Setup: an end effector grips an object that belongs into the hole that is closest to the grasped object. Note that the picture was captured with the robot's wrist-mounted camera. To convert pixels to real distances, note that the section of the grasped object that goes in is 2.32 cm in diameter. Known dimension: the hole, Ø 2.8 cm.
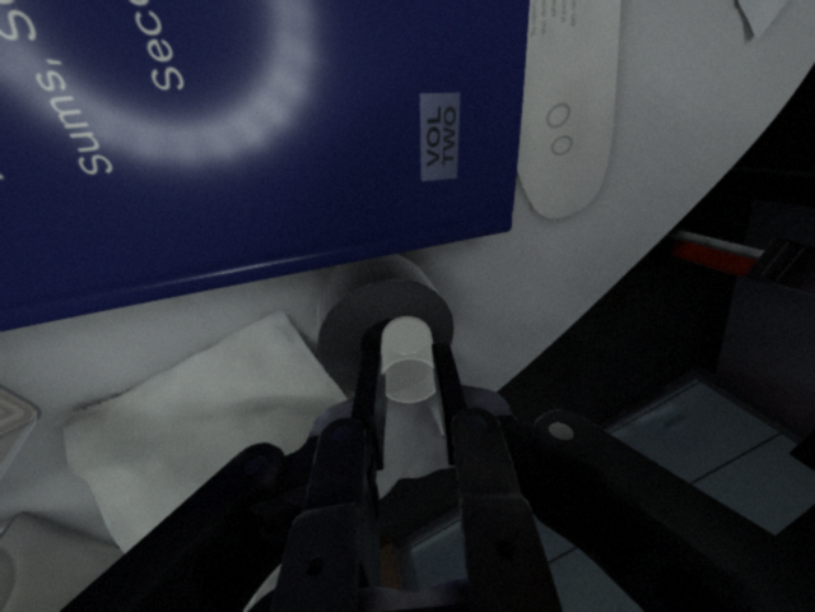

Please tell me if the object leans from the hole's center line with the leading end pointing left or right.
right
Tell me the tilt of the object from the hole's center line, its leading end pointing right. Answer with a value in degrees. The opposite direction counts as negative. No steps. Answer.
12.3
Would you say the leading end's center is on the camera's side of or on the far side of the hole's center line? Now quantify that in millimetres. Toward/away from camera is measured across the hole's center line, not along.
camera's side, 4 mm
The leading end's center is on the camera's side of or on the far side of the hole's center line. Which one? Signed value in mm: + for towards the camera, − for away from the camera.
4
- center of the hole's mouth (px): [389, 343]
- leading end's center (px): [406, 335]
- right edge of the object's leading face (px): [430, 329]
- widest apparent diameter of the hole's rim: 58 px
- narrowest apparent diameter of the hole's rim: 46 px
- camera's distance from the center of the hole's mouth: 14.6 cm
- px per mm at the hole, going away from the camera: 1.6
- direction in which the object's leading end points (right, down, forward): [-0.04, -0.51, 0.86]
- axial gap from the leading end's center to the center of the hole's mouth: 5 mm
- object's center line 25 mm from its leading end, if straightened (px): [422, 371]
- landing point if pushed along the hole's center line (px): [403, 329]
